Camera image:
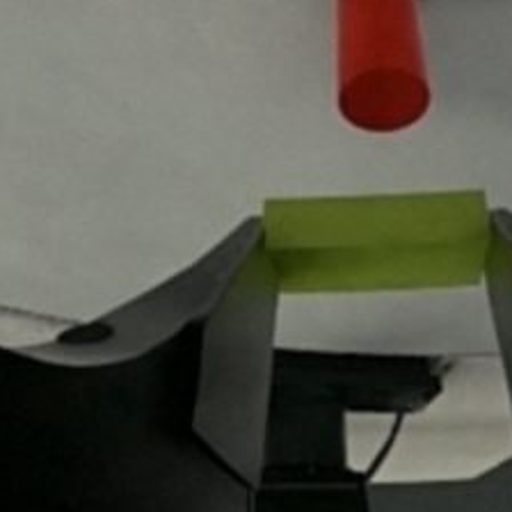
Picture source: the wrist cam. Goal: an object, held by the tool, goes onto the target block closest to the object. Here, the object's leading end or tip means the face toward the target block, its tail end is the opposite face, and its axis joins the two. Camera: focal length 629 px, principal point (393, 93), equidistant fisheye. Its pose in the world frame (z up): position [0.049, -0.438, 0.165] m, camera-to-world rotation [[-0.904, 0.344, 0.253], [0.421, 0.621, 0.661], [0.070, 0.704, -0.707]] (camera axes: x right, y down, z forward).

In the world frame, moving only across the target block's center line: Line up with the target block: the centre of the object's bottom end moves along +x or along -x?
-x
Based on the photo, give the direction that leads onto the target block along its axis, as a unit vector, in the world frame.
[0.00, 0.00, -1.00]
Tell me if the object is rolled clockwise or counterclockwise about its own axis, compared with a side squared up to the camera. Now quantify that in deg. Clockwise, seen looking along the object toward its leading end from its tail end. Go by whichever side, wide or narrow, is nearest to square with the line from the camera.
1 degree counterclockwise
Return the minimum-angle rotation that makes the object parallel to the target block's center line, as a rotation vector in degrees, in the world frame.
[3, -3, 0]
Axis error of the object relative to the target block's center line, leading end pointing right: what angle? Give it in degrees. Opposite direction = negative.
1
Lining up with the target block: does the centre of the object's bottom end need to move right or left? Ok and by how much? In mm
4.2 mm right
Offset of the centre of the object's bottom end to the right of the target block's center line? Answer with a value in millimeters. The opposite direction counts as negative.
-4.2
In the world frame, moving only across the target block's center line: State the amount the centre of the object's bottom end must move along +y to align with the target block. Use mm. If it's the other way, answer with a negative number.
-8.0
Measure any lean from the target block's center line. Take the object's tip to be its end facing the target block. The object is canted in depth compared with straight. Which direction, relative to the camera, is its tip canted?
Toward the camera
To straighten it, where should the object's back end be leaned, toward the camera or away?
It should be leaned toward the camera.
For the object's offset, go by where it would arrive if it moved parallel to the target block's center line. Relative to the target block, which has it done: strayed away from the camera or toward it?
away
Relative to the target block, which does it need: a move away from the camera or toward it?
toward
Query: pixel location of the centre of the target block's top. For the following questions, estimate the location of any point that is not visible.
(384, 102)
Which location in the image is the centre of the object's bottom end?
(376, 221)
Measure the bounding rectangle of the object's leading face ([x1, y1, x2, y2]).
[263, 188, 484, 248]
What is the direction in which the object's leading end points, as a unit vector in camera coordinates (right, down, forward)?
[-0.05, -0.75, 0.66]
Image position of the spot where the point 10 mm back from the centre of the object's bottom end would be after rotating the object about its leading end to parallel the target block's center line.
(378, 257)
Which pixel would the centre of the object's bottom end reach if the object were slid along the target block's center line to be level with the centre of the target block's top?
(370, 130)
